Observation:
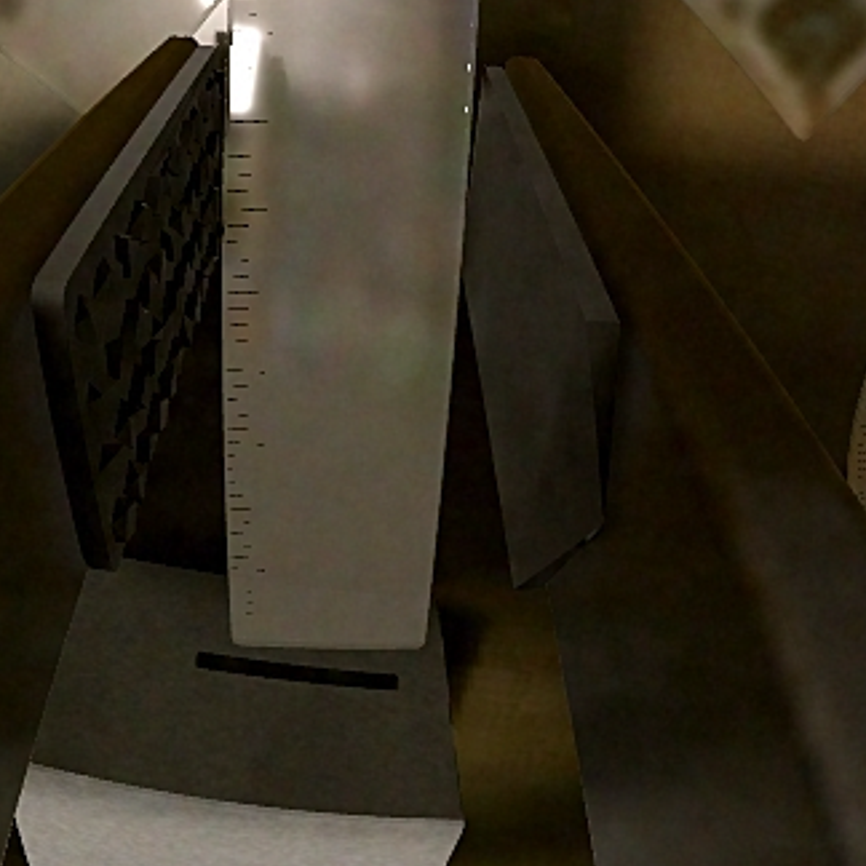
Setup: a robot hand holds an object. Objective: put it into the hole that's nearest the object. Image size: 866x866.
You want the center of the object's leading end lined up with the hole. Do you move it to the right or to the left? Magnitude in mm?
Left, 3.6 mm

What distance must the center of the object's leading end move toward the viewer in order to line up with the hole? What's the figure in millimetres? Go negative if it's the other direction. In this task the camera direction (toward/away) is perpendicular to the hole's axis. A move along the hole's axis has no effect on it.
3.5

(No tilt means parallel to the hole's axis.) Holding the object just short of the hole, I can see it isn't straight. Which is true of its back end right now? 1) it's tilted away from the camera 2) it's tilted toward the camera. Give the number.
1

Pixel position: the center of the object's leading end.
[327, 648]

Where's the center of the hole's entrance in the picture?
[297, 673]

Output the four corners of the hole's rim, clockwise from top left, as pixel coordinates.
[196, 650], [398, 674], [399, 691], [193, 667]

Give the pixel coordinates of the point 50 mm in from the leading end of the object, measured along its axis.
[338, 334]

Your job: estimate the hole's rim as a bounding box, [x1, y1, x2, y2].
[193, 650, 399, 691]

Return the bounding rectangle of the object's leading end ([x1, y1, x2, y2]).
[234, 638, 419, 653]

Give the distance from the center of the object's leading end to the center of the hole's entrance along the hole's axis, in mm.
2.9 mm

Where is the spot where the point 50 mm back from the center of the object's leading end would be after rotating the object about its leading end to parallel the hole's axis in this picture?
[380, 348]

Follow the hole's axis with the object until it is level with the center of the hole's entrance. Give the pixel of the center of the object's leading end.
[324, 660]
